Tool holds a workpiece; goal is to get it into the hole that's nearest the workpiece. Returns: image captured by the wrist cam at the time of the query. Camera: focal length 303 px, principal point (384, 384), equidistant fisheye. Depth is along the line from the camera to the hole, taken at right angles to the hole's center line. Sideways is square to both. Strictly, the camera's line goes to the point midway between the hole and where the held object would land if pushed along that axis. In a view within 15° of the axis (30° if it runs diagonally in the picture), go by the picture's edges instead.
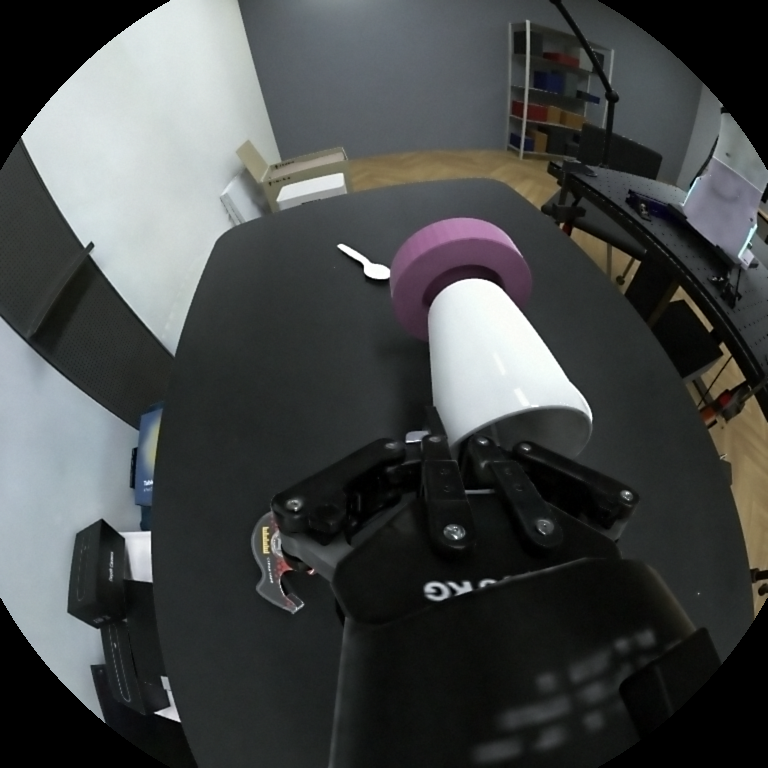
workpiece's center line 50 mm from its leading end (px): (485, 357)
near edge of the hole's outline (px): (453, 267)
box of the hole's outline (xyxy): [421, 264, 505, 328]
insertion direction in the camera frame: [-0.06, -0.85, 0.53]
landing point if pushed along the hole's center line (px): (461, 292)
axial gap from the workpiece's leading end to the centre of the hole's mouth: 29.4 mm
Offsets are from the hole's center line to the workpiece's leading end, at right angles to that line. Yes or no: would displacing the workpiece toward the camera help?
No
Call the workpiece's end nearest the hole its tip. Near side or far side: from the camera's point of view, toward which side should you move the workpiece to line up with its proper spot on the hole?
Far side
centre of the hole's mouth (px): (464, 299)
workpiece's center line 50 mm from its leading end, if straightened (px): (486, 367)
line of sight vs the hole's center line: 45.3 degrees
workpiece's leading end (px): (469, 316)
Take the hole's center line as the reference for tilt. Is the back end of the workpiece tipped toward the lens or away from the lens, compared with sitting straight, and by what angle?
Toward the lens, 12.2°
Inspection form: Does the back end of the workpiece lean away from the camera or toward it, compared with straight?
The back end leans 12.2° toward the camera.
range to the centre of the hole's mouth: 27.5 cm
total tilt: 12.4 degrees
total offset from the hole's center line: 10.3 mm
